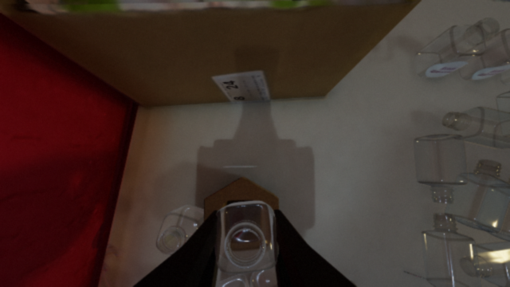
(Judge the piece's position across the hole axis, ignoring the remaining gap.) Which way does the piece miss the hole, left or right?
right
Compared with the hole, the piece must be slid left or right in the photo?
Left
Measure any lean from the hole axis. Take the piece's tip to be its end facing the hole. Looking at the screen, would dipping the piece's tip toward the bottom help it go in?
No
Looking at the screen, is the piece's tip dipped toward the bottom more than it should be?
Yes
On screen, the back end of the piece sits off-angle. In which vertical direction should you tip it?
Down
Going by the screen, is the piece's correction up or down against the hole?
The correction is down on the screen.
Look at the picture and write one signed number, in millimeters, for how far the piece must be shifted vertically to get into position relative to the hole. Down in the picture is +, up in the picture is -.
+2.1 mm
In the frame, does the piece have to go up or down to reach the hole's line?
It has to go down in the frame.
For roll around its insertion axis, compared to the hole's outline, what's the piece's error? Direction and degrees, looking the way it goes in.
Counterclockwise 4.9°
